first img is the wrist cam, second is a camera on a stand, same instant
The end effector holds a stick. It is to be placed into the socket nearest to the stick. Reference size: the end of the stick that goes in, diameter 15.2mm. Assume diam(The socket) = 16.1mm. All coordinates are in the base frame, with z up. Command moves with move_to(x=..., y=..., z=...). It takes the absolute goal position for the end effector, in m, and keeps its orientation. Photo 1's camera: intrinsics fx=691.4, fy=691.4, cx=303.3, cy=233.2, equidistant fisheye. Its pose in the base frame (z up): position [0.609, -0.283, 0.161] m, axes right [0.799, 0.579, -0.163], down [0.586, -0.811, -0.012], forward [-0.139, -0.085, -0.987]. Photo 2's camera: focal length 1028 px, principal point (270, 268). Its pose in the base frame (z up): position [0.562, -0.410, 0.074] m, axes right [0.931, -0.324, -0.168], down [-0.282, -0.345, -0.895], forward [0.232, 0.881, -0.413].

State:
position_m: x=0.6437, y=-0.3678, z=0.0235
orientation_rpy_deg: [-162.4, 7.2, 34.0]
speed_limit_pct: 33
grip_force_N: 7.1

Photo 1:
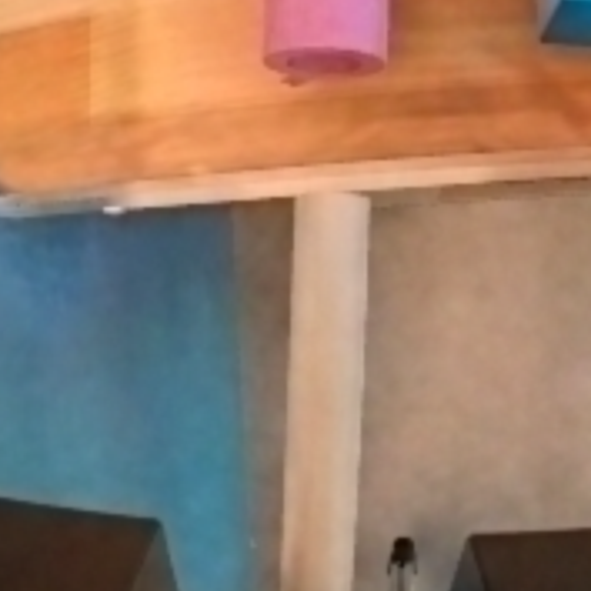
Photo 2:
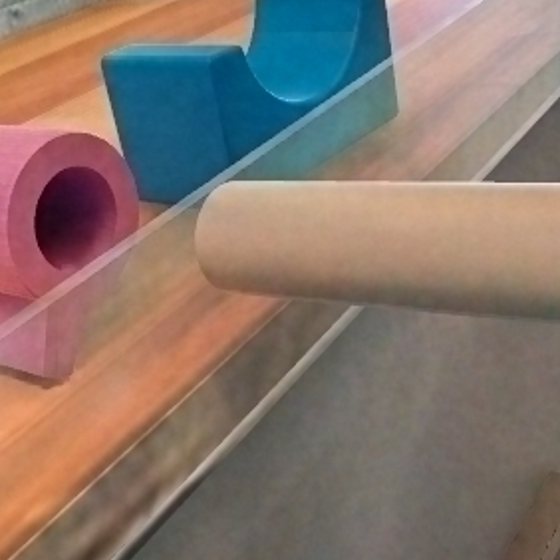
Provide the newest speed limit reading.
33%
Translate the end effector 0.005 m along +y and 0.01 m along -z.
move_to(x=0.6437, y=-0.3628, z=0.0135)
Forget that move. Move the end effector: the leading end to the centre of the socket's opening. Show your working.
Now at x=0.6437, y=-0.3678, z=0.0235
Move by x=-0.0175, y=0.0215, z=0.0006
x: 0.6437 - 0.0175 = 0.6262
y: -0.3678 + 0.0215 = -0.3463
z: 0.0235 + 0.0006 = 0.0241
Final answer: move_to(x=0.6262, y=-0.3463, z=0.0241)
